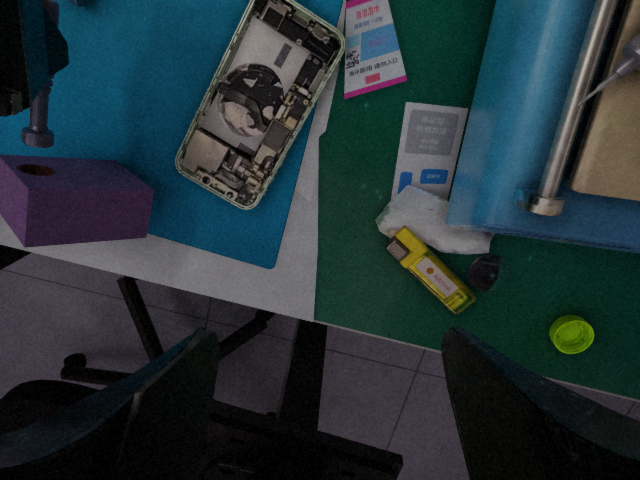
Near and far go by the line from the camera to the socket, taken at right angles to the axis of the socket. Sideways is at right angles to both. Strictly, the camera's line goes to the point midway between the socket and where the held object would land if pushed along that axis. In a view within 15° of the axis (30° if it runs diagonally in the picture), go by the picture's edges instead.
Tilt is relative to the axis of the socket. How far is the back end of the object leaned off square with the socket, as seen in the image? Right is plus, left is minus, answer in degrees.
-2°
